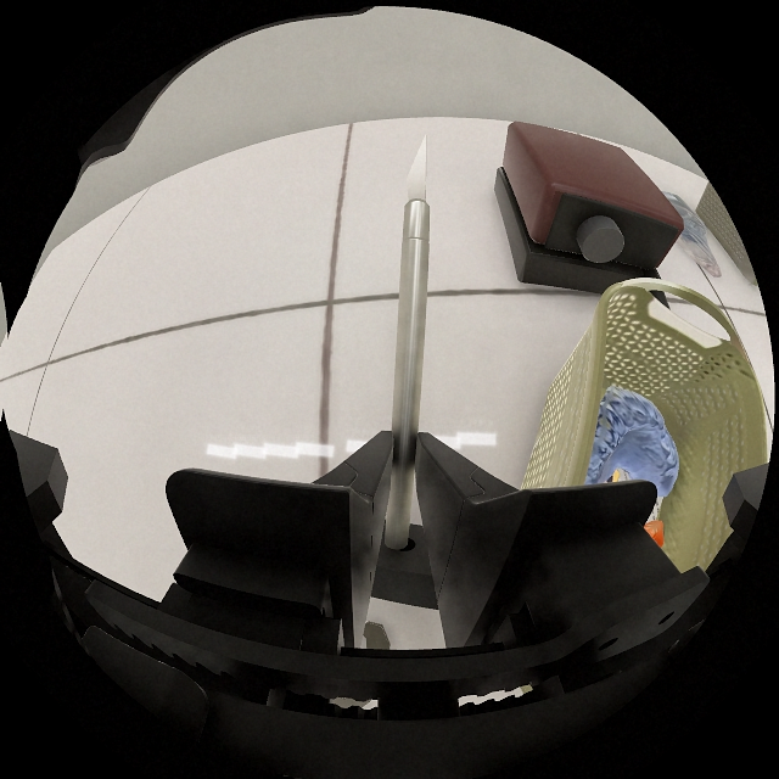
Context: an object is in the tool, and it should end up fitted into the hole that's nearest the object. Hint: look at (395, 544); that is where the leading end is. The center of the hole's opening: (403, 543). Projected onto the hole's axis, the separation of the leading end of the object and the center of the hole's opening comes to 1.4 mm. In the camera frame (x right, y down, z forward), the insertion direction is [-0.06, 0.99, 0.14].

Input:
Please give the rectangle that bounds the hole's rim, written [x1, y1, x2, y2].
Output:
[390, 536, 415, 551]
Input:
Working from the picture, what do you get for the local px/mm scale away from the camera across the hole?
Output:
1.4
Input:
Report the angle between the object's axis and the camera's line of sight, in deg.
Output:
52°
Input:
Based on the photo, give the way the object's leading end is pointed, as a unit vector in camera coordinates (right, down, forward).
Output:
[-0.05, 0.98, 0.16]
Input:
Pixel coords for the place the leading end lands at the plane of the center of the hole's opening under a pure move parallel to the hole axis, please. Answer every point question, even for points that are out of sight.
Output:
(395, 546)
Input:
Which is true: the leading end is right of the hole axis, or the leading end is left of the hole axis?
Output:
left
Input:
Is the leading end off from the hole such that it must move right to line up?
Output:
yes
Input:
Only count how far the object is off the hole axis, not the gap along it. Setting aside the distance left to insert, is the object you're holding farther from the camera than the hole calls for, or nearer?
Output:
Nearer
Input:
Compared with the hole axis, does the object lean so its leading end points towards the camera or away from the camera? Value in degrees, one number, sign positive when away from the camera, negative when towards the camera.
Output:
1
